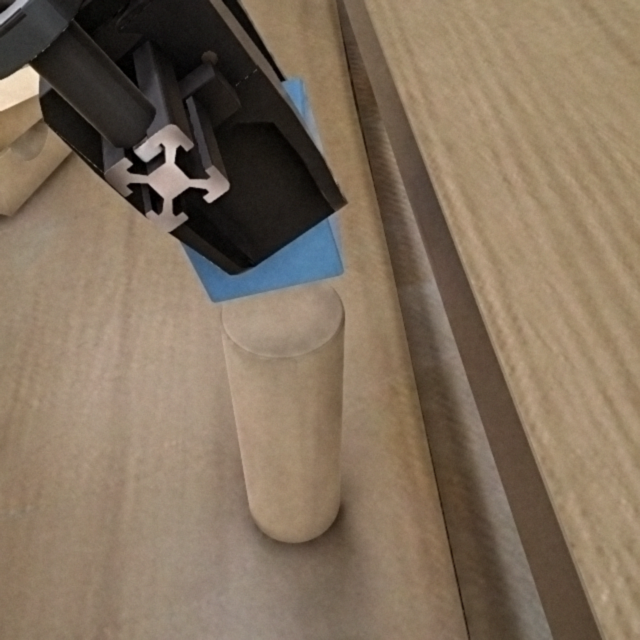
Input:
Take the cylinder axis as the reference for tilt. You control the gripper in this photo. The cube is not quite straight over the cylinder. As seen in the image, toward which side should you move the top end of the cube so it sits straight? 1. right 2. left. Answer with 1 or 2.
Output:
1
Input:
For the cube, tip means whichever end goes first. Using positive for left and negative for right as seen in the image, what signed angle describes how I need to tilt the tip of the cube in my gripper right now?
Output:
14°
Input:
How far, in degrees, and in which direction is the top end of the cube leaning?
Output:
14° to the left
